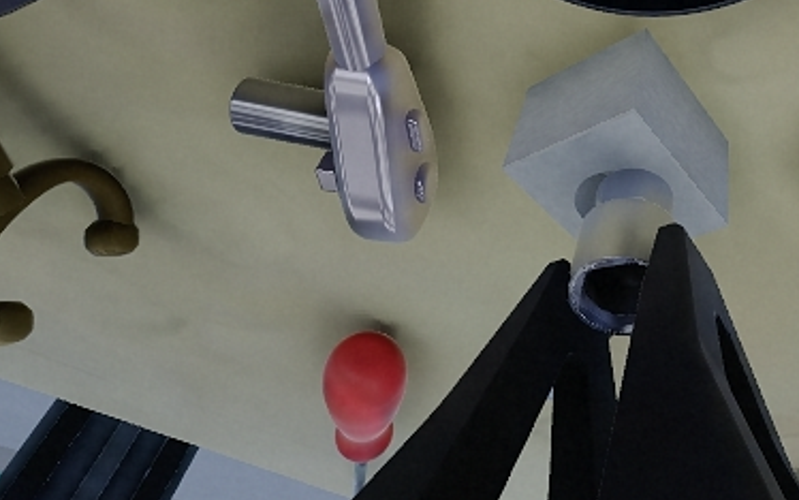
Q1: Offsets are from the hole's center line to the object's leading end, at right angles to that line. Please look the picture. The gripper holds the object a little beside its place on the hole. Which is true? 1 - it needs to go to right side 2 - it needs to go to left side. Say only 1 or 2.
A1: 2
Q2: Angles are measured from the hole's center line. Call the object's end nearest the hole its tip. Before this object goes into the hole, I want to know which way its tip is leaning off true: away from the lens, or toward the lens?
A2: Away from the lens
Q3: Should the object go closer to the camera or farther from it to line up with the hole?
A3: Farther
